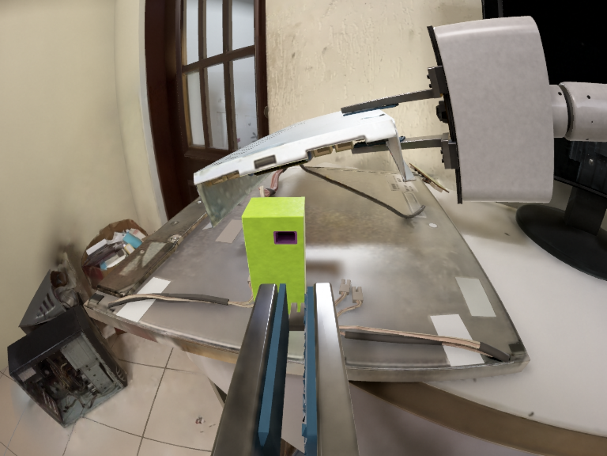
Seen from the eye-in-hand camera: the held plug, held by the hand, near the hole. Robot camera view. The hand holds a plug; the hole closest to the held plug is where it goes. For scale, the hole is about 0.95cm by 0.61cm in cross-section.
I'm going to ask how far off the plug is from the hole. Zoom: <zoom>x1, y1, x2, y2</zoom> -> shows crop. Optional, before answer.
<zoom>240, 200, 380, 340</zoom>
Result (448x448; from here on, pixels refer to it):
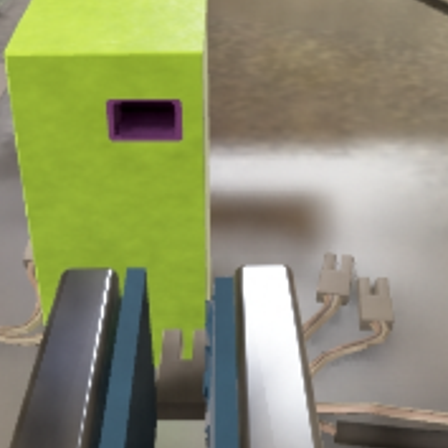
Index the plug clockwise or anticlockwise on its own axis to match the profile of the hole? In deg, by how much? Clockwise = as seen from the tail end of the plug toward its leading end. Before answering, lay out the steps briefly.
Across its leading end, its midline runs from (164, 337) to (213, 337)
Matched to the hole, that would run from (164, 337) to (213, 338)
So it's rolled about 1° anticlockwise
Final answer: clockwise, 1 degree
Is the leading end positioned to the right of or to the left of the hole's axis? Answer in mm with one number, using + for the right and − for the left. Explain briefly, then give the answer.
Leading end at (188, 337), hole at (144, 120)
Gap along the axis ≈ 35.2 mm
Pushed straight in, it lands at (197, 181)
Its miss has a component of 59.1 px to the right
Scale that way ≈ 6.44 px/mm
Offset = 59.1 / 6.44 = 9.2 mm
Final answer: 9.2
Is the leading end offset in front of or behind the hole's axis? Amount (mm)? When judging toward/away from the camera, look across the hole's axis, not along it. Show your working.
Leading end at (188, 337), hole at (144, 120)
Gap along the axis ≈ 35.2 mm
Pushed straight in, it lands at (197, 181)
Its miss has a component of 54.5 px away from the viewer
Scale that way ≈ 5.48 px/mm
Offset = 54.5 / 5.48 = 9.9 mm
Final answer: behind, 9.9 mm
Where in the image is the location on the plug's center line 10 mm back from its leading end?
(184, 393)
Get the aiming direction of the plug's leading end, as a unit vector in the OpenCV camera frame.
[0.04, -0.43, 0.90]
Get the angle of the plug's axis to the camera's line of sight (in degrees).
42 degrees
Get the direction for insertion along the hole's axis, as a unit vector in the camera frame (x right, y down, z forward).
[0.03, -0.47, 0.88]
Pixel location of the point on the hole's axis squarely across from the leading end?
(120, 269)
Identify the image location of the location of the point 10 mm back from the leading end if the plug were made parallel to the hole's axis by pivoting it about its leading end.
(185, 396)
